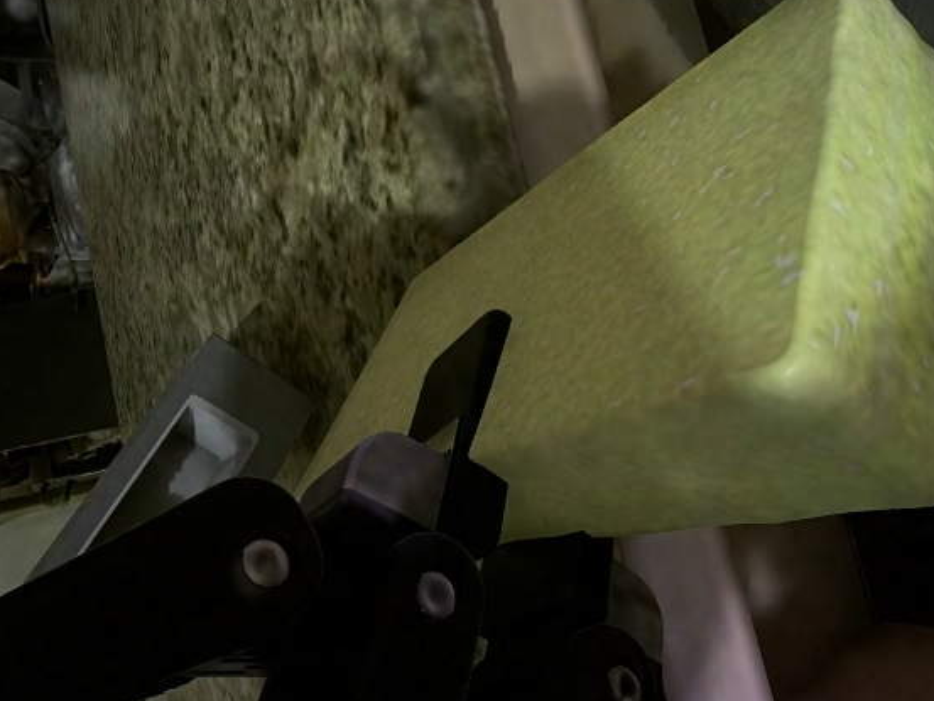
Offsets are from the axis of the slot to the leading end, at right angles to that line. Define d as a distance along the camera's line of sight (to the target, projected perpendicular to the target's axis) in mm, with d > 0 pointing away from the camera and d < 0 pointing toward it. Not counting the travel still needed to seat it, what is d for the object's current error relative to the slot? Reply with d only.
31.9
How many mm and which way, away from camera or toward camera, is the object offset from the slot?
31.9 mm away from the camera.
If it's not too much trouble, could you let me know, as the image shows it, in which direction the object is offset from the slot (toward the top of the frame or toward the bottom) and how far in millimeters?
Toward the top of the frame, 1.0 mm
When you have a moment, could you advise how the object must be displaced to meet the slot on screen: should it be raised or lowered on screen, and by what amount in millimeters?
Lowered, 1.0 mm
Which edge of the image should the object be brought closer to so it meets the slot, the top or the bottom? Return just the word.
bottom
